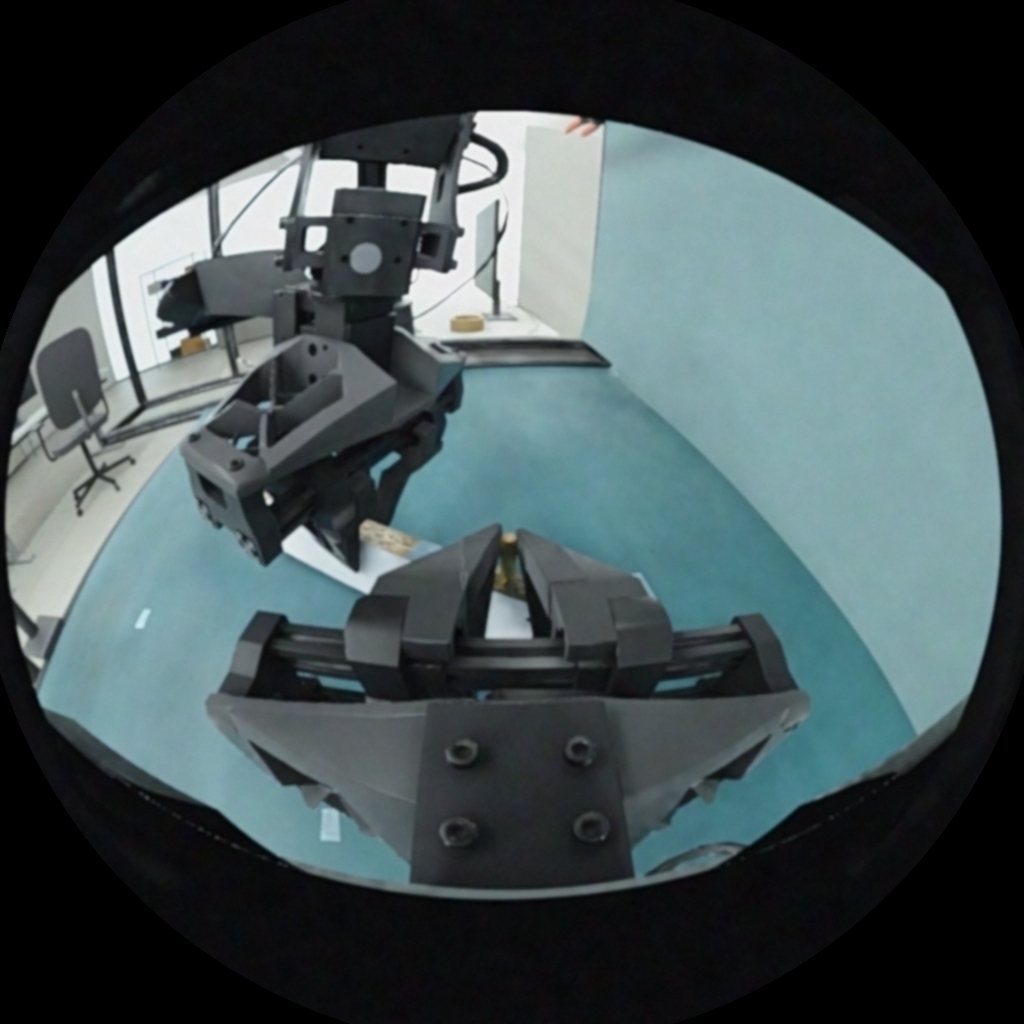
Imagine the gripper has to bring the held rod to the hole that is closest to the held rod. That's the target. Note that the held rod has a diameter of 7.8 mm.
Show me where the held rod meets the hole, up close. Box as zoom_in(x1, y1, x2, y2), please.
zoom_in(450, 510, 550, 610)
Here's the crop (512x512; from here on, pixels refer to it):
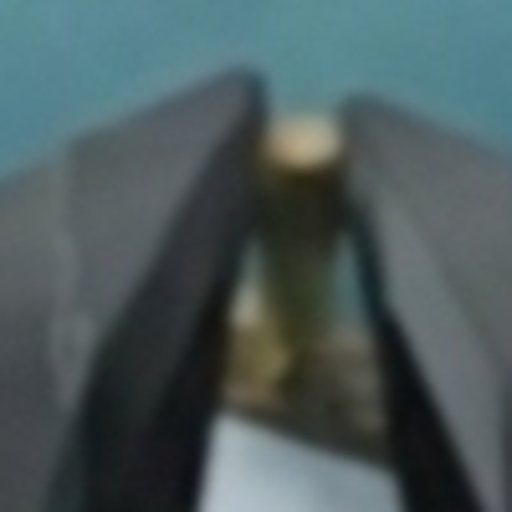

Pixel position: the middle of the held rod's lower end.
[297, 331]

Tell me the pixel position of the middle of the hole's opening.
[244, 355]

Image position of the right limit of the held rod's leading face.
[335, 332]

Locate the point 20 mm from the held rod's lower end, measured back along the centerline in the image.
[300, 178]

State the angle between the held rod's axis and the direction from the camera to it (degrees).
41 deg

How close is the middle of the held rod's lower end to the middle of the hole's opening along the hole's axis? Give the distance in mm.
1.8 mm

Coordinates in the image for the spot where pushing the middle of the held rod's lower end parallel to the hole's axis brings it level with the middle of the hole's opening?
[296, 343]

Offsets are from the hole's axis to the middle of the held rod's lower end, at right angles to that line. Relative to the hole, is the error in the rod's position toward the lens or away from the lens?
Away from the lens

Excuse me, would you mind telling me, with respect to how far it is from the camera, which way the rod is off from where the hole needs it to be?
Too far from the camera

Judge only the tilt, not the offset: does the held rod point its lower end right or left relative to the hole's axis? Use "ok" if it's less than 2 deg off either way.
ok

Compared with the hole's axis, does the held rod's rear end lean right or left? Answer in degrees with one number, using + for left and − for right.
+1

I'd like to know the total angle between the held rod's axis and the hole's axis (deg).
1 deg
